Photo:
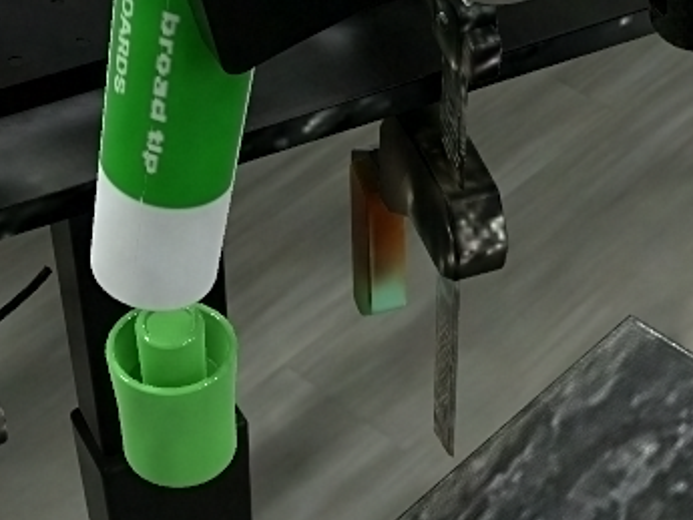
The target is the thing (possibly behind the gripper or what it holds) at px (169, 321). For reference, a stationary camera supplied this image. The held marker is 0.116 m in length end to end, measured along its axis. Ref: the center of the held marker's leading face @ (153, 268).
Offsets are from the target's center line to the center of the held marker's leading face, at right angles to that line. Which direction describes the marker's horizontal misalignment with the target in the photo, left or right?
Left
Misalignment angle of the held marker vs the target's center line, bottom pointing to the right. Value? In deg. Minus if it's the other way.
-9
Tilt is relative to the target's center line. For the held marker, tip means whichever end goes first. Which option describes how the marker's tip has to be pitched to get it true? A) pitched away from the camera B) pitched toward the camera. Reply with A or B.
B
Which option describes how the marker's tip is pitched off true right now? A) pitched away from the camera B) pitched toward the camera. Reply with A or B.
A
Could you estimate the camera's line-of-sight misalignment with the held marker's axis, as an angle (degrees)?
45
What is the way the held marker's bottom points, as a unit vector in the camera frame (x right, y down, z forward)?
[-0.20, 0.63, 0.75]
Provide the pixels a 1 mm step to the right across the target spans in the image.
7.2
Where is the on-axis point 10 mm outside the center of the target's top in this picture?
(165, 270)
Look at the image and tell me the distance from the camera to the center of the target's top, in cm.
24.4 cm
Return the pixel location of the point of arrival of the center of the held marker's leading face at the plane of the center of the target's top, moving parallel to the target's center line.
(158, 328)
